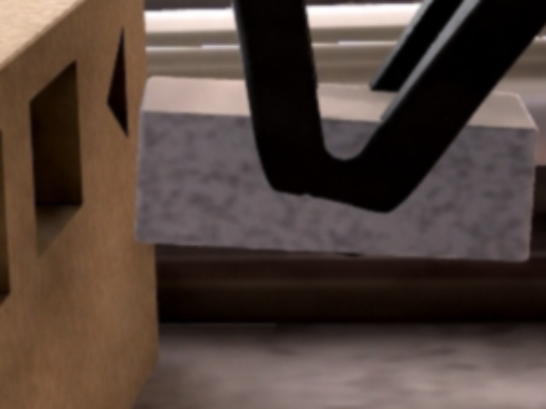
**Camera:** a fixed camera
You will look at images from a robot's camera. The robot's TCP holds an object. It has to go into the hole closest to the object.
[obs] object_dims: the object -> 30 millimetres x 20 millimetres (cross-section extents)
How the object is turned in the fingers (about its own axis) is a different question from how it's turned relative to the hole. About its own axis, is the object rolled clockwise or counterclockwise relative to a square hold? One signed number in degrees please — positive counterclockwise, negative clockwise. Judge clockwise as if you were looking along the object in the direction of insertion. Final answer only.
-1
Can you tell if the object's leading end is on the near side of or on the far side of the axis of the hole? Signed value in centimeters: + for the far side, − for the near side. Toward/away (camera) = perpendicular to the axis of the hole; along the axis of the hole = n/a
0.00
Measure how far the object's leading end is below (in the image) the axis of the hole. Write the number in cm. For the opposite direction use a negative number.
0.02
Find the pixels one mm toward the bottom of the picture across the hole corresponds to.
6.4
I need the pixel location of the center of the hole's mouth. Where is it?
(57, 155)
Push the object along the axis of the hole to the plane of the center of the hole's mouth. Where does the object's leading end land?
(57, 156)
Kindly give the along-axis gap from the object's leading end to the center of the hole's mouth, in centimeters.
1.32 cm
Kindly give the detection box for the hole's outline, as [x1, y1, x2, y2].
[29, 58, 83, 260]
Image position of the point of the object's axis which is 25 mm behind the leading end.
(304, 164)
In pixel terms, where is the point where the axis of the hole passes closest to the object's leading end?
(141, 155)
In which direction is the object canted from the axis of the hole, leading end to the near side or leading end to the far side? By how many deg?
near side, 8 deg
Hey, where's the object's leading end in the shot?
(141, 156)
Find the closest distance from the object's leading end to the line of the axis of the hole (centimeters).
0.02 cm
